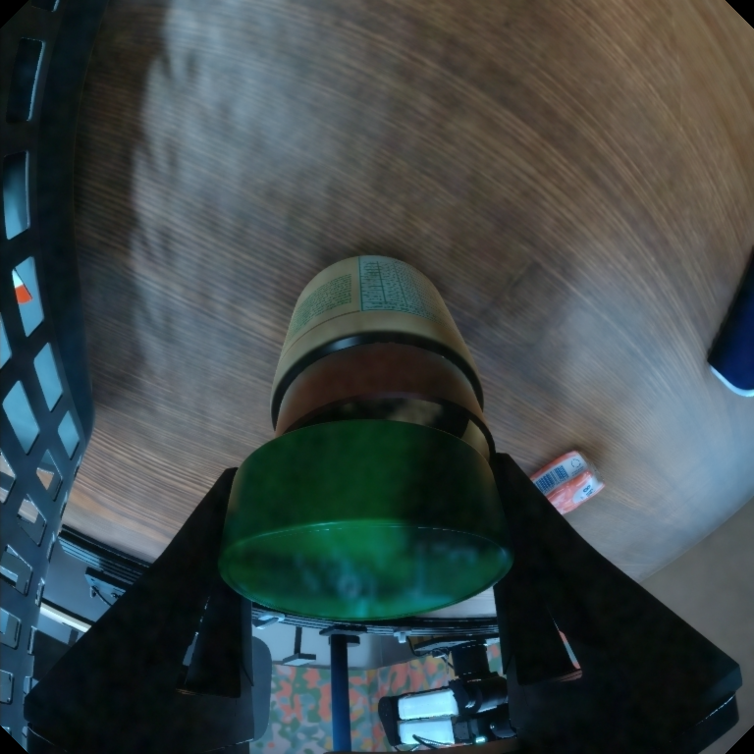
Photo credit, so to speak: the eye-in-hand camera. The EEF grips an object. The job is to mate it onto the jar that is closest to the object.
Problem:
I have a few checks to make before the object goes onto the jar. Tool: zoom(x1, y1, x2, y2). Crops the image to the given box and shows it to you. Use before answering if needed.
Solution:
zoom(190, 290, 630, 730)
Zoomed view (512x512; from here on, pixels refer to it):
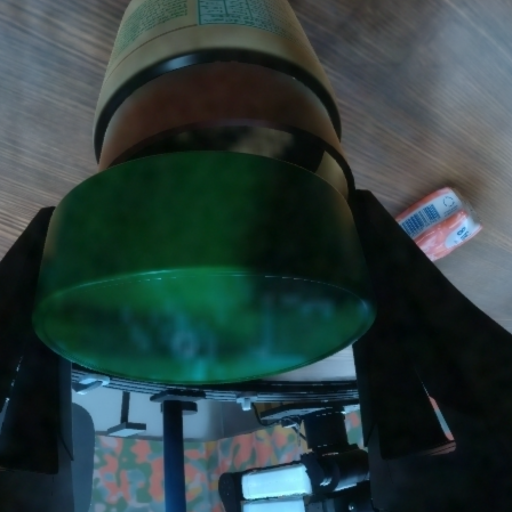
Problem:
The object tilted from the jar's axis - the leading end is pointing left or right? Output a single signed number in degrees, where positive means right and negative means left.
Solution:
0.5
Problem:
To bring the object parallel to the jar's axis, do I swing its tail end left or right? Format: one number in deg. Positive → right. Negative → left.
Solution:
0.5
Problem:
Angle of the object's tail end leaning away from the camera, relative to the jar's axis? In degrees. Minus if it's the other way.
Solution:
0.5
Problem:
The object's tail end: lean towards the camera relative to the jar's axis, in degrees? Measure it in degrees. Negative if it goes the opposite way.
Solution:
-0.5
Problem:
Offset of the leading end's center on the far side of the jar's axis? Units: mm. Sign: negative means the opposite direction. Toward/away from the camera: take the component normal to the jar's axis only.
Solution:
3
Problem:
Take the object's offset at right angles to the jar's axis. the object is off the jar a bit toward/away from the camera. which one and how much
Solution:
away, 3 mm
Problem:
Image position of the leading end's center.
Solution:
[202, 257]
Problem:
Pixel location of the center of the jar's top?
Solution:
[225, 220]
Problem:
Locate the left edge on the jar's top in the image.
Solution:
[94, 226]
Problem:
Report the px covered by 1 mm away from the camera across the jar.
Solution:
2.6
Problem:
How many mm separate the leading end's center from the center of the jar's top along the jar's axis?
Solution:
7 mm
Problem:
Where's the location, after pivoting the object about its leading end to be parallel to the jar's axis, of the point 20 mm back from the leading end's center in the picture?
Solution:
[207, 343]
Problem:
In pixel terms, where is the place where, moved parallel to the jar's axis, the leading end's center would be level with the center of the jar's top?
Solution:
[200, 230]
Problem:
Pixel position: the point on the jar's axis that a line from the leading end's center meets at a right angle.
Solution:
[228, 248]
